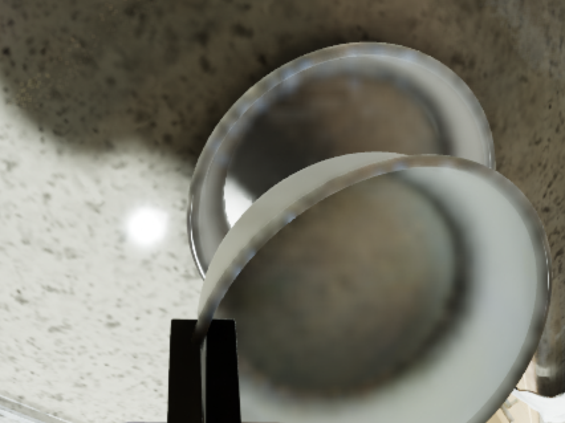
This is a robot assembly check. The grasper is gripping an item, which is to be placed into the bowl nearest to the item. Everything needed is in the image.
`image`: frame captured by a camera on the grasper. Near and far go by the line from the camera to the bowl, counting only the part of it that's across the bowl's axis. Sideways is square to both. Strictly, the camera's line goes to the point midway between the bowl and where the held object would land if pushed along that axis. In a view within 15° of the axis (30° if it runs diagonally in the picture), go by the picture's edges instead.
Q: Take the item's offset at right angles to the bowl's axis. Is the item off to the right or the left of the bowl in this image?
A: The left
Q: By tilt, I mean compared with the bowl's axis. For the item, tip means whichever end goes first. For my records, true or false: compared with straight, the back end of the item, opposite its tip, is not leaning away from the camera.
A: True
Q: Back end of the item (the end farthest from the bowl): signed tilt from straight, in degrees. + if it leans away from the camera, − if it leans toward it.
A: -10°
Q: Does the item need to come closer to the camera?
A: Yes.
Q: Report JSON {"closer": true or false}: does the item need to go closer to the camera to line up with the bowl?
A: {"closer": true}
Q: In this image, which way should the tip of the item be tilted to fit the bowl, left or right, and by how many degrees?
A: Right, 7 degrees
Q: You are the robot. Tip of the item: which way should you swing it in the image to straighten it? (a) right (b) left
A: a
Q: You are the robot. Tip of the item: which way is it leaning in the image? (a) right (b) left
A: b
